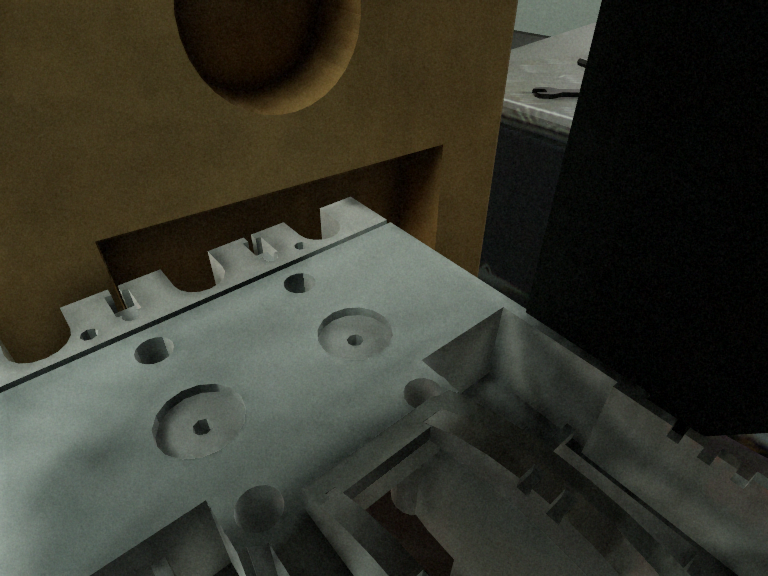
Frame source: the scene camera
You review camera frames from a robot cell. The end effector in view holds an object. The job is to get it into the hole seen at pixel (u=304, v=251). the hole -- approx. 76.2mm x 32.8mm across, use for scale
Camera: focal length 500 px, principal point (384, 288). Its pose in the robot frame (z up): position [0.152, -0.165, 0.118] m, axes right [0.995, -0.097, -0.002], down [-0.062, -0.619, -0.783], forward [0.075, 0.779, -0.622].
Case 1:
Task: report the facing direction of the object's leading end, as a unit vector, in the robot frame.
[-0.57, 0.82, 0.03]
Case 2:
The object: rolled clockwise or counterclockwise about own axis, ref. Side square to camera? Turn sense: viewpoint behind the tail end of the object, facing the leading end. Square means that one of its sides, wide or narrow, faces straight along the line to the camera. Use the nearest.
clockwise
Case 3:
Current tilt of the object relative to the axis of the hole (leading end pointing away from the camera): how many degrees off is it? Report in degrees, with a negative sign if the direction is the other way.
-4
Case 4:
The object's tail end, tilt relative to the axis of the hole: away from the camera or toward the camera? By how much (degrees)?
away, 4°
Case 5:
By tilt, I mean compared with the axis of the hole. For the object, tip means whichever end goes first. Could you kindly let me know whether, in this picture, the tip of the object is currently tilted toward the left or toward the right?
The tip is tilted toward the left.
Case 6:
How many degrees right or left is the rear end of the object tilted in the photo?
6° right.
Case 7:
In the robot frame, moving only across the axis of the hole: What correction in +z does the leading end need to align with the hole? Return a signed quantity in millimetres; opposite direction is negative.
4
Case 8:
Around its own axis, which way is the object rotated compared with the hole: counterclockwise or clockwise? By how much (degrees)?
0°
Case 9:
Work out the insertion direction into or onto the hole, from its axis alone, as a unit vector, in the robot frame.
[-0.47, 0.88, 0.00]
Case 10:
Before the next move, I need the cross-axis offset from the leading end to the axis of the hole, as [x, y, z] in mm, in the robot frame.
[23.0, 12.1, 3.9]
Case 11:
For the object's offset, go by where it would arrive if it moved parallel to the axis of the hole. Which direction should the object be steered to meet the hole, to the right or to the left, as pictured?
It should be steered to the right.
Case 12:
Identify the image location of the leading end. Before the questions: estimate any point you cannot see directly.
(202, 322)
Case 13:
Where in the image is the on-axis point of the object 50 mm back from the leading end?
(356, 511)
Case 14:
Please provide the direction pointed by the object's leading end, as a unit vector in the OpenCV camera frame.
[-0.65, -0.49, 0.58]
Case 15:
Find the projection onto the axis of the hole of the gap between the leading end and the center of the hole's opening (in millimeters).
6 mm
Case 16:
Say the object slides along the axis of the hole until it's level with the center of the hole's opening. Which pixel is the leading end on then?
(193, 306)
